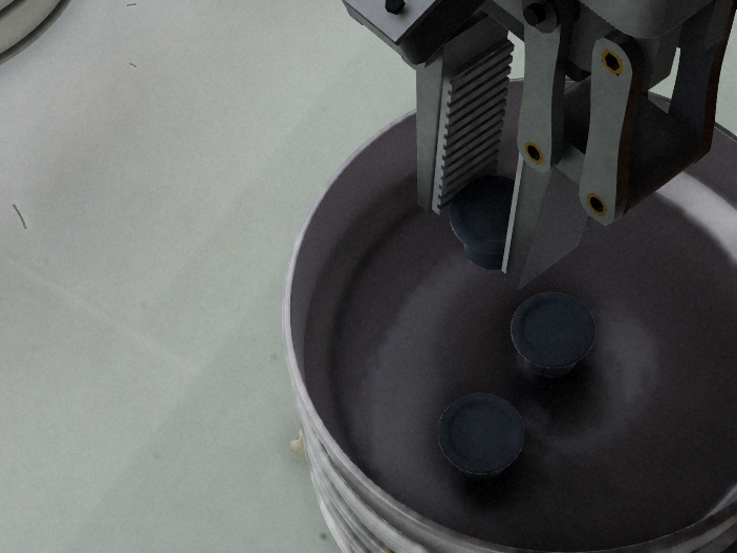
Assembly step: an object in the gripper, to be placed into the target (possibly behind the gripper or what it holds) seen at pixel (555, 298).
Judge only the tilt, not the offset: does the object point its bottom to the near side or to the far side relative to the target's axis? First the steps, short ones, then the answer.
Bottom at x=493, y=246
10 mm back along its center line: x=494, y=226
If it were straight, that would be at x=493, y=227
The difference has a component of 1.4 px to the far side
At about 3.13 px/mm, that's 1.4 / 3.13 = 0.4 mm
Its upper end leans asin(0.4 / 10) = 2° that way, so its bottom points to the near side
=> Near side
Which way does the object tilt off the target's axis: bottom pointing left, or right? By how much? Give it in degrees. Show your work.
Bottom at x=493, y=246
10 mm back along its center line: x=494, y=226
If it were straight, that would be at x=493, y=227
The difference has a component of 0.7 px right
At about 3.69 px/mm, that's 0.7 / 3.69 = 0.2 mm
Its upper end leans asin(0.2 / 10) = 1° that way, so its bottom points left
=> Left, 1 degree
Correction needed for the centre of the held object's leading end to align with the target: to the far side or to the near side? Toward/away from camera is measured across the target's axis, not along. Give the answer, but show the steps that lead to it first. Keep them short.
Bottom at x=493, y=246, target at x=555, y=298
Gap along the axis ≈ 17.8 mm
Pushed straight in, it lands at x=492, y=278
Its miss has a component of 16.6 px to the far side
Scale that way ≈ 3.05 px/mm
Offset = 16.6 / 3.05 = 5.4 mm
=> Near side
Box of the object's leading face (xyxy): [464, 222, 523, 271]
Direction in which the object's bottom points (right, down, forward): [0.05, 0.55, 0.83]
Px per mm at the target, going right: 3.6
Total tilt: 3 degrees
